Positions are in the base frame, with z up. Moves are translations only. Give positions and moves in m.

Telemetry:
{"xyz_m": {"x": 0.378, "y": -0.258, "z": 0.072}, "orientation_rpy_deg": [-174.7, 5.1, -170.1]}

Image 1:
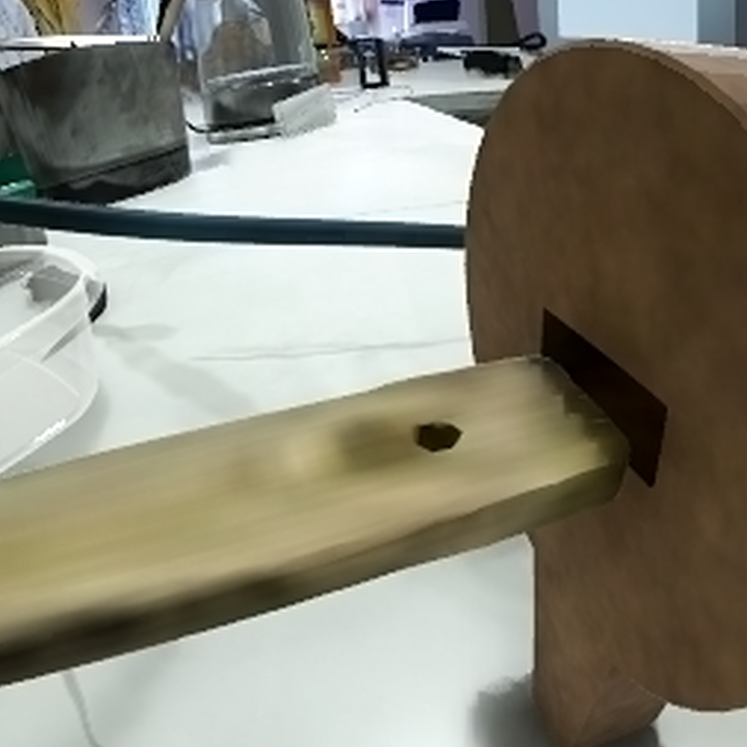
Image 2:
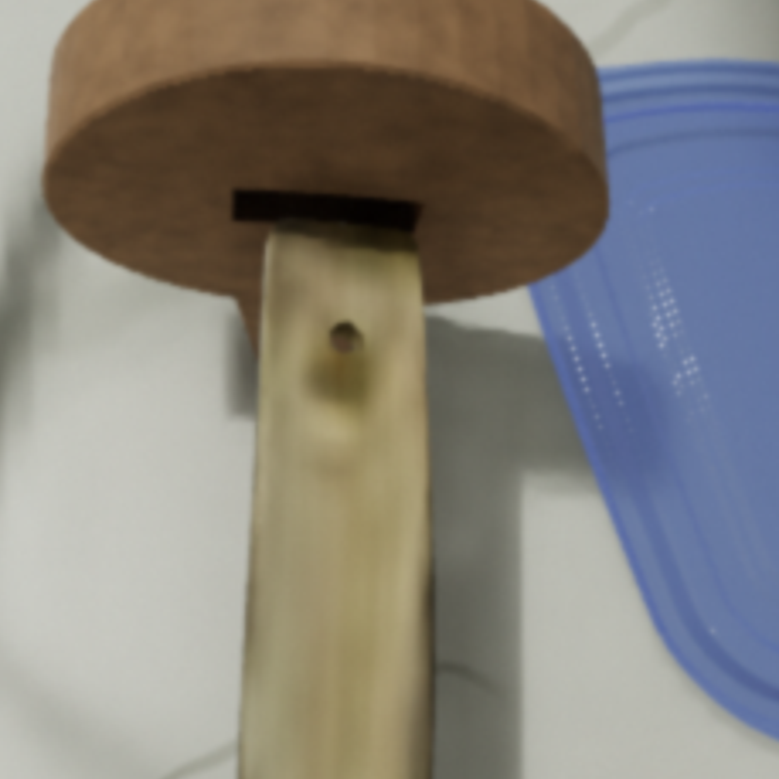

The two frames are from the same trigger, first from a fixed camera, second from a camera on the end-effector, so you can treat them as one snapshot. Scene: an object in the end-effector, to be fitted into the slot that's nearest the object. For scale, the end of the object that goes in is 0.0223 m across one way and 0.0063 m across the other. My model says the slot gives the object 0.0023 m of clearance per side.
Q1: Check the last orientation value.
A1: [-174.7, 5.1, -170.1]

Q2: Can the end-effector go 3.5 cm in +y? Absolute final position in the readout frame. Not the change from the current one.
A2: {"x": 0.378, "y": -0.223, "z": 0.072}
